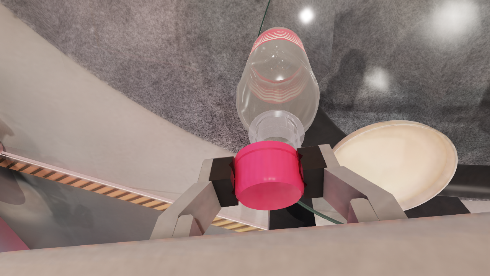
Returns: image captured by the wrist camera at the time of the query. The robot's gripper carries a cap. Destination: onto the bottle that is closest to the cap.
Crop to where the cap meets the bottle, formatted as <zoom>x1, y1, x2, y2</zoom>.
<zoom>190, 80, 330, 220</zoom>
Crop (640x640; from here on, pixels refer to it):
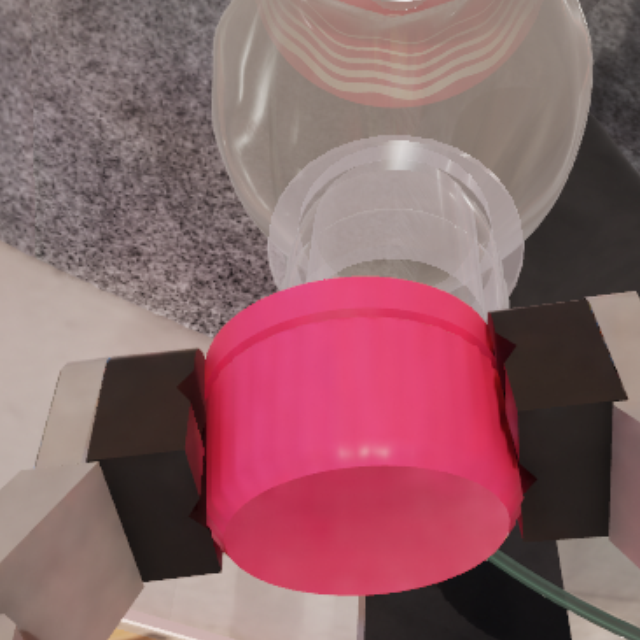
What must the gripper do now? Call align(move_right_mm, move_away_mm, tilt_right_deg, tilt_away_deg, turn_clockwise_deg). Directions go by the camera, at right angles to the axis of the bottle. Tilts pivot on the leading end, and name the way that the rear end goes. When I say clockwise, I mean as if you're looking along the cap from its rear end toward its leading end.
align(4.6, 3.0, -7, -15, 0)
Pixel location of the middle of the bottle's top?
(392, 335)
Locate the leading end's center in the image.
(349, 369)
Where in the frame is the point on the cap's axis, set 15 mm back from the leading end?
(361, 496)
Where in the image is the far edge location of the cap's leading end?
(343, 444)
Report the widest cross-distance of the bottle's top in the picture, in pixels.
222 px
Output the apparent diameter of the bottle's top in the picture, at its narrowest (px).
173 px
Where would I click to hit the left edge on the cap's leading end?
(205, 377)
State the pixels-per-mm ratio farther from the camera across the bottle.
6.8
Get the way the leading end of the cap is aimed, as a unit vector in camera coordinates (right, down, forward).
[-0.02, -0.76, 0.65]
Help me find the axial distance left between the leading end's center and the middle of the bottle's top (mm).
10.0 mm
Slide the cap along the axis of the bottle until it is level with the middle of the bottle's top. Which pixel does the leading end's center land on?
(352, 313)
